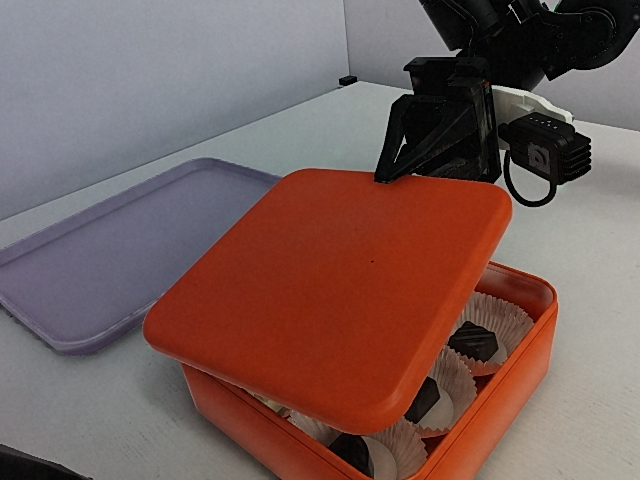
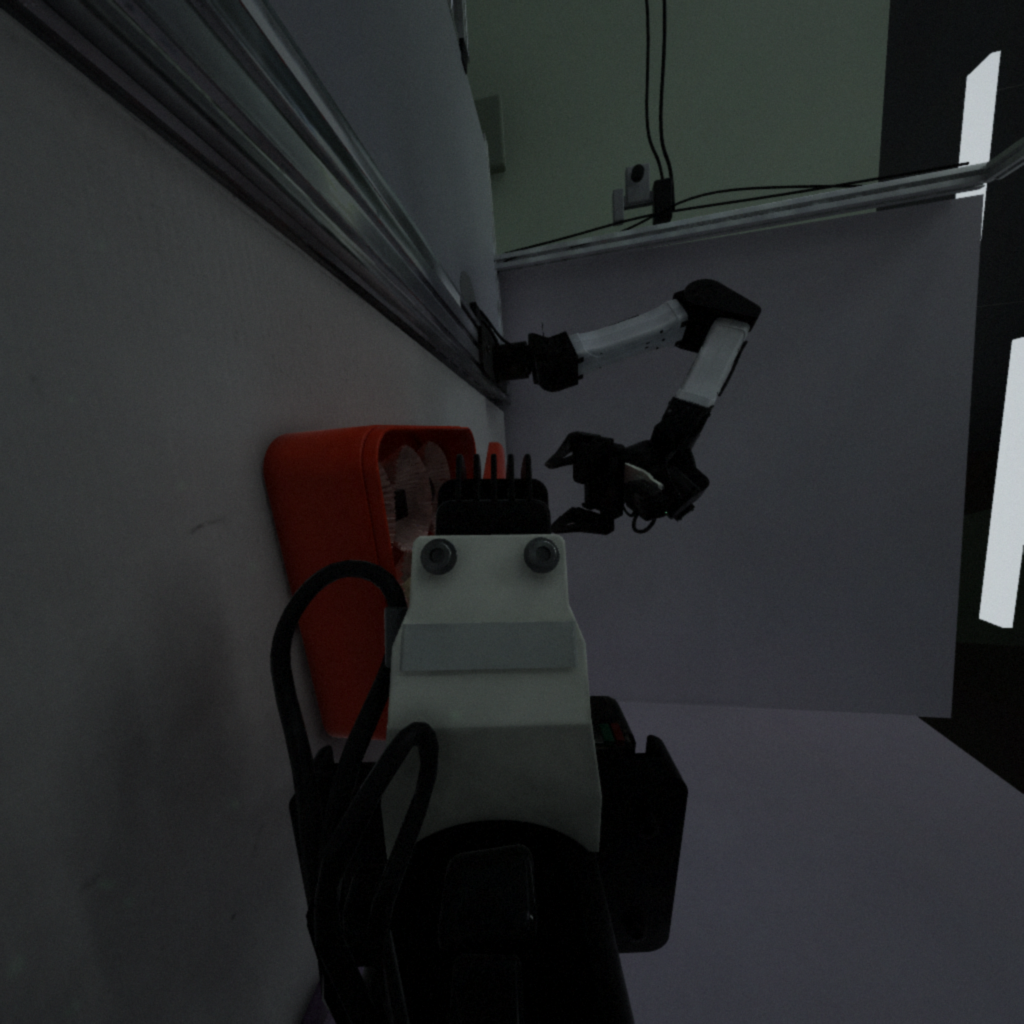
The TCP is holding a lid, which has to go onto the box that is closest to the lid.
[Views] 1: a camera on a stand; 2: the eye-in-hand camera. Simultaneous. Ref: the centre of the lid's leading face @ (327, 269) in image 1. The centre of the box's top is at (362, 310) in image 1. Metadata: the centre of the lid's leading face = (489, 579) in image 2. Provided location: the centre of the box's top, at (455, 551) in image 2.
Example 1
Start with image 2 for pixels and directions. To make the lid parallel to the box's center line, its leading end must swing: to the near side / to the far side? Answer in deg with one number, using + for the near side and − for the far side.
-11
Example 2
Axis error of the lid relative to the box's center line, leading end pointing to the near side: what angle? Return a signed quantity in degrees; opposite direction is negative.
11
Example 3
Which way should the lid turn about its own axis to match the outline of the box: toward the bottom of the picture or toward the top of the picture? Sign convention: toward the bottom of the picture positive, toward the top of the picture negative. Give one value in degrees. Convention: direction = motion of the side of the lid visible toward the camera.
-8
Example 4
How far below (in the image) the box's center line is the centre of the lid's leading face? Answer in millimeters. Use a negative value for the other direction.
22.2
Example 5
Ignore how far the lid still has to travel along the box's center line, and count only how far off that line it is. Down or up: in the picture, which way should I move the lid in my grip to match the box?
up
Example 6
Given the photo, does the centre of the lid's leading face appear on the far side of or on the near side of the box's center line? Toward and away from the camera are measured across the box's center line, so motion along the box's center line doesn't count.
Far side
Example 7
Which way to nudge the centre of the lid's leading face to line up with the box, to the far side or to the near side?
Near side
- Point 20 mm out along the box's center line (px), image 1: (360, 285)
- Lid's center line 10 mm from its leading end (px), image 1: (323, 257)
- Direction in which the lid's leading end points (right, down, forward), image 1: [0.29, 0.76, 0.58]
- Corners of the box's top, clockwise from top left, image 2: (368, 425), (473, 426), (491, 604), (424, 760)
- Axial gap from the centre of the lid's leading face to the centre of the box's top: 23.7 mm
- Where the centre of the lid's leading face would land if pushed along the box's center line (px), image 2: (459, 580)
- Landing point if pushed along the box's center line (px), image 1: (331, 298)
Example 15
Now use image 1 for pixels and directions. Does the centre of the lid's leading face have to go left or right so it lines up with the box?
Right
